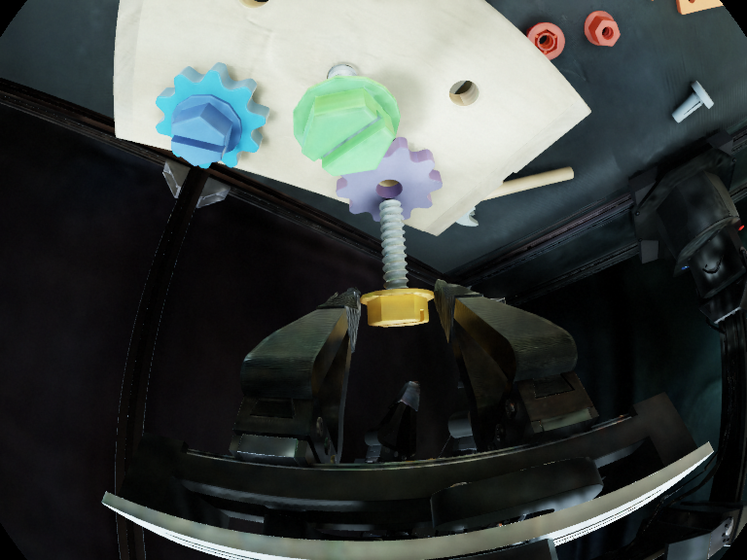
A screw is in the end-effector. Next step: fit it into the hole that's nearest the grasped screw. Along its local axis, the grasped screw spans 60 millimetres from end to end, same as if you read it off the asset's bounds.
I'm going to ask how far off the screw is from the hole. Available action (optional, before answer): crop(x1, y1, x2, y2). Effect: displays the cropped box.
crop(330, 170, 480, 320)
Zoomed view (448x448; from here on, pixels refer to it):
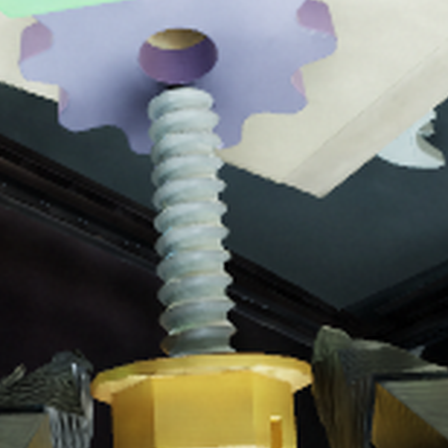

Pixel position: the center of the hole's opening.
[178, 57]

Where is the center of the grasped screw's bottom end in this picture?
[180, 101]

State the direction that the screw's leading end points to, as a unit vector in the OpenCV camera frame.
[-0.04, -0.97, 0.24]

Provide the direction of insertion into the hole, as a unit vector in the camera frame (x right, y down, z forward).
[-0.03, -0.88, 0.47]

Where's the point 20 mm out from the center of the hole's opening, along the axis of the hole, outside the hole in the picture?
[185, 147]

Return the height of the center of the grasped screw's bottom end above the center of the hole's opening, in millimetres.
6.2

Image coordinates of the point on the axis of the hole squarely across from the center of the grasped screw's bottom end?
[180, 83]

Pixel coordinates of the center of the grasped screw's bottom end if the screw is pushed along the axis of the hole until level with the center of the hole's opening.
[178, 74]

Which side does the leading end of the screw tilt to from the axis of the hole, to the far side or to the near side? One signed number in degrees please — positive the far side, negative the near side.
-14.3

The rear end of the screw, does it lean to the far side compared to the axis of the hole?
Yes

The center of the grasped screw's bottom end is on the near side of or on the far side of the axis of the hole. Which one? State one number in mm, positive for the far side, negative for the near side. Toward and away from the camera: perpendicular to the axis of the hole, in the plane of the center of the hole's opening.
+4.4

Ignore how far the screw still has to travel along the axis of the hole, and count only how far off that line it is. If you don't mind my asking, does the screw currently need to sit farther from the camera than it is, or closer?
closer
